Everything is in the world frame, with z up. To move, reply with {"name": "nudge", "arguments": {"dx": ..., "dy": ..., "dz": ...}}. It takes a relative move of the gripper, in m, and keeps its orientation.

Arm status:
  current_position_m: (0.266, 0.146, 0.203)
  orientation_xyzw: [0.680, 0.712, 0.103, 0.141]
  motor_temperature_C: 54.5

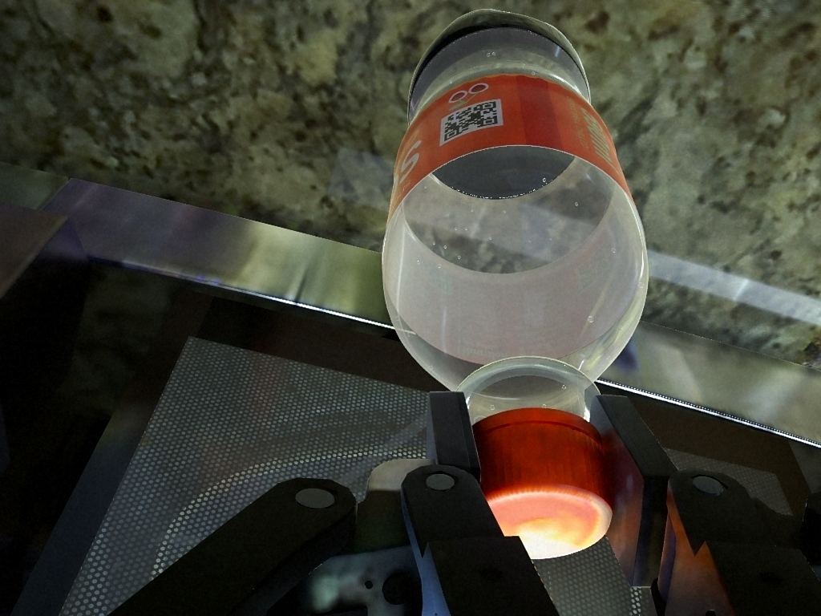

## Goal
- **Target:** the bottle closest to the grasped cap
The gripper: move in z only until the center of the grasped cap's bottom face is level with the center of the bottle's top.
{"name": "nudge", "arguments": {"dx": 0.000, "dy": 0.000, "dz": -0.009}}
